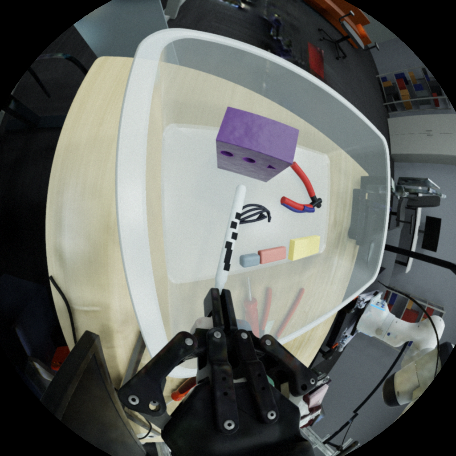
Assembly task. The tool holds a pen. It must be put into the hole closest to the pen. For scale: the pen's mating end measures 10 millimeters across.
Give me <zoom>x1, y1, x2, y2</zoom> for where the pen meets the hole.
<zoom>190, 130, 290, 230</zoom>
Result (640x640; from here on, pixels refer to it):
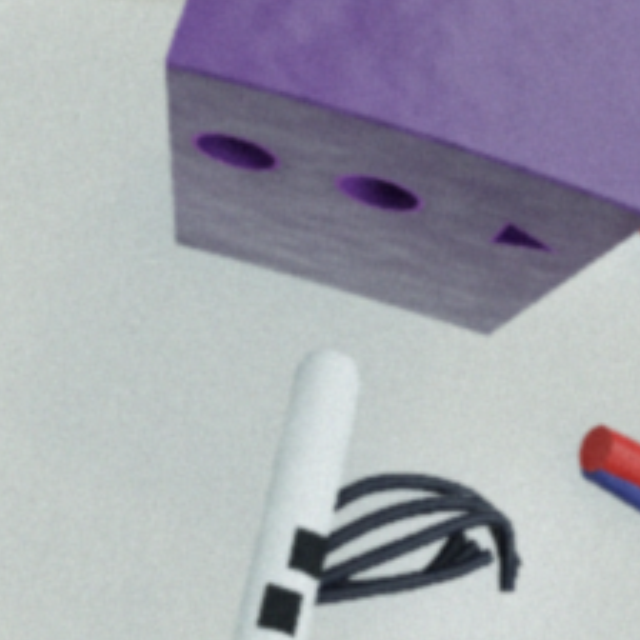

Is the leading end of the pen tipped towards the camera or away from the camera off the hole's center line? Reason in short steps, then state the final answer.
If it were straight, the pen would be seen about 79° from end-on
It's seen about 61° from end-on
Its back end leans 79 - 61 = 18° towards the camera, so its leading end points away from the camera
Answer: Away

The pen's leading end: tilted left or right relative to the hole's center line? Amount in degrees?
3 degrees left

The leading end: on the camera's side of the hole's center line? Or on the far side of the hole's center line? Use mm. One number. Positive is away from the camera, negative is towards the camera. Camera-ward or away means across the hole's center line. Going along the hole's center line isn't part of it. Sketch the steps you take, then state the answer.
Leading end at [330, 363], hole at [379, 193]
Gap along the axis ≈ 29.1 mm
Pushed straight in, it lands at [379, 188]
Its miss has a component of 4.9 px towards the camera
Scale that way ≈ 2.13 px/mm
Offset = 4.9 / 2.13 = 2.3 mm
Answer: -2.3
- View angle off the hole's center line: 70 degrees
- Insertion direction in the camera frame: [0.27, -0.96, -0.06]
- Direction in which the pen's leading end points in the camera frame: [0.22, -0.94, 0.26]
